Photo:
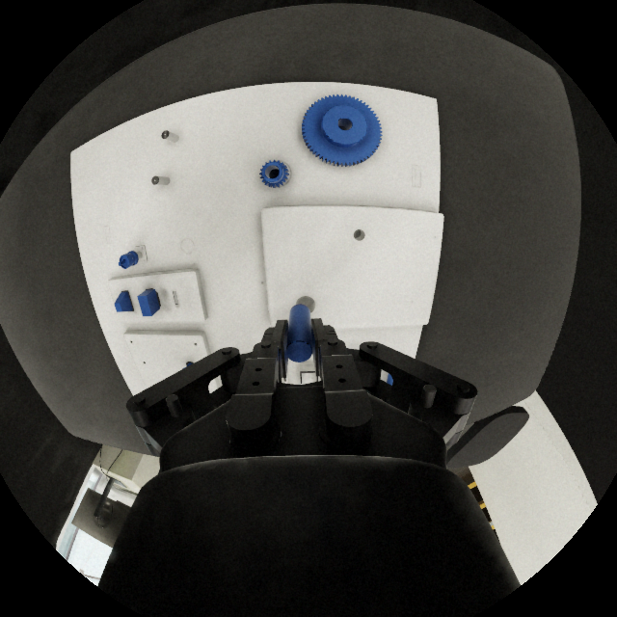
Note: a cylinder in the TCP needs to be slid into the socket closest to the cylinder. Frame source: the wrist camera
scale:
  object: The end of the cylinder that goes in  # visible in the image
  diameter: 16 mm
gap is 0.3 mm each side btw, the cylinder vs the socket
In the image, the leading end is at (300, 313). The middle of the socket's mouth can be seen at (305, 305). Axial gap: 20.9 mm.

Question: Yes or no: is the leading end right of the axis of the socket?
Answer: No
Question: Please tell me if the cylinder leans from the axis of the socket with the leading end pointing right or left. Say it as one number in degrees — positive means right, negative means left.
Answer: 0
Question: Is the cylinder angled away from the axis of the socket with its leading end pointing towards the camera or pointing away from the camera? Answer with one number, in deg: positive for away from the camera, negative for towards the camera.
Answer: -1
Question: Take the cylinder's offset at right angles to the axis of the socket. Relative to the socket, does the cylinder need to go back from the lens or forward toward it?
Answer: Back from the lens, 2.9 mm.
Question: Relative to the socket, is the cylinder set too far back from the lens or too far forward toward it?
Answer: Too far forward toward the lens, 2.9 mm.
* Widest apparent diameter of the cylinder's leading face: 21 px
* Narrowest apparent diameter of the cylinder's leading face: 18 px
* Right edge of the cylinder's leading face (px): (310, 313)
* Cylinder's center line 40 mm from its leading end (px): (299, 342)
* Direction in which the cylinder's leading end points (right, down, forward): [-0.02, -0.44, 0.90]
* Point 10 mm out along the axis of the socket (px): (305, 310)
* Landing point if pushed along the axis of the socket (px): (300, 302)
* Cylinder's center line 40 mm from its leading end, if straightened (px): (299, 341)
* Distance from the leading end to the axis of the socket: 5.3 mm
